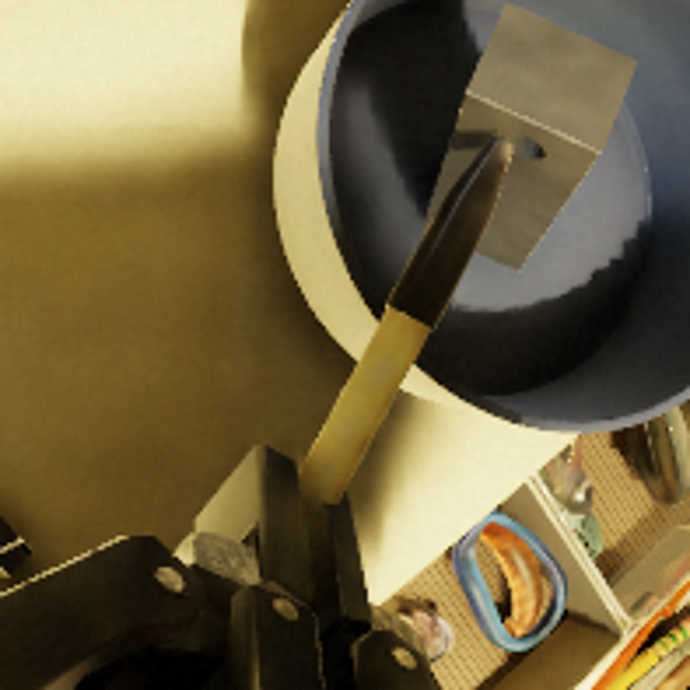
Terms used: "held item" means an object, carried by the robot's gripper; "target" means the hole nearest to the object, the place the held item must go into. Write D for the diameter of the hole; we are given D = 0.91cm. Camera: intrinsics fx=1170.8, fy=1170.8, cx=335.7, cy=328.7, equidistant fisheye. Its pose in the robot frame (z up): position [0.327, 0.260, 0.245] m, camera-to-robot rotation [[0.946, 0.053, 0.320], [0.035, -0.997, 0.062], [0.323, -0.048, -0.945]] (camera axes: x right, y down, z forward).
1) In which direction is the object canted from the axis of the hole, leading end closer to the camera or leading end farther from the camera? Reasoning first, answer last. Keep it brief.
If it were straight, the object would be seen about 67° from end-on
It's seen about 74° from end-on
Its rear end leans 74 - 67 = 7° farther from the camera, so its leading end points closer to the camera
=> closer
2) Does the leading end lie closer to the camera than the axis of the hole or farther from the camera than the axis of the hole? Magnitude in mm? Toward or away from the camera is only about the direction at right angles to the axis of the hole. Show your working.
Leading end at [503, 141], hole at [520, 145]
Gap along the axis ≈ 1.5 mm
Pushed straight in, it lands at [506, 133]
Its miss has a component of 4.6 px closer to the camera
Scale that way ≈ 2.28 px/mm
Offset = 4.6 / 2.28 = 2.0 mm
=> closer, 2.0 mm
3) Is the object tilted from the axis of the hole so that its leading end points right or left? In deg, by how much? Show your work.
Leading end at [503, 141]
50 mm back along its center line: [362, 405]
If it were straight, that would be at [381, 411]
The difference has a component of 19.5 px left
At about 6.25 px/mm, that's 19.5 / 6.25 = 3.1 mm
Its rear end leans asin(3.1 / 50) = 4° that way, so its leading end points right
=> right, 4°
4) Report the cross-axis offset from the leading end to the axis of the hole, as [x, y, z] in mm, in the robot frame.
[3.1, -1.4, -0.9]
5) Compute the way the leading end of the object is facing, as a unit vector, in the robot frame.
[0.42, 0.90, 0.13]
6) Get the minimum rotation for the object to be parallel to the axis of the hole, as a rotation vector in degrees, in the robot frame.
[-7, 3, 1]
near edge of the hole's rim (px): [524, 135]
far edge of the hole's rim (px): [516, 154]
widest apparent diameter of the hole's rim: 54 px
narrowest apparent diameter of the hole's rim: 21 px
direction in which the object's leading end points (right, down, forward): [0.47, -0.88, 0.07]
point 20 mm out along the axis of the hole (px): [475, 247]
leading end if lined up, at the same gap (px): [517, 152]
